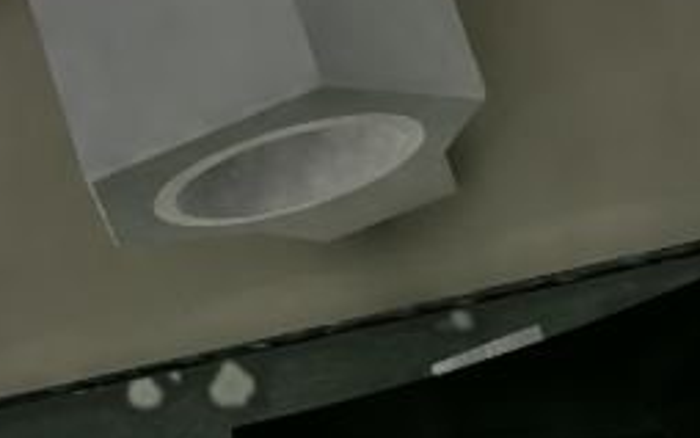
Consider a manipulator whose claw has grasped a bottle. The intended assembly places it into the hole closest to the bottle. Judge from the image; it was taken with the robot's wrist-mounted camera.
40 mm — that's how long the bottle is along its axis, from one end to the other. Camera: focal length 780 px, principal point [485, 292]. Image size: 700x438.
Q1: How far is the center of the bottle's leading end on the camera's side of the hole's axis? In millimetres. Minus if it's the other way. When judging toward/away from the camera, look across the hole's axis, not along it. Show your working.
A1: Leading end at [484, 345], hole at [294, 175]
Gap along the axis ≈ 23.0 mm
Pushed straight in, it lands at [412, 140]
Its miss has a component of 1.9 px away from the camera
Scale that way ≈ 2.86 px/mm
Offset = 1.9 / 2.86 = 0.7 mm
=> -0.7
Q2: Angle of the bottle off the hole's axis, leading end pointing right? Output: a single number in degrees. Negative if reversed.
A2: -2
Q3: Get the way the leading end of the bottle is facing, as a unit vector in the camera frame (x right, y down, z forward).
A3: [-0.36, -0.93, 0.08]
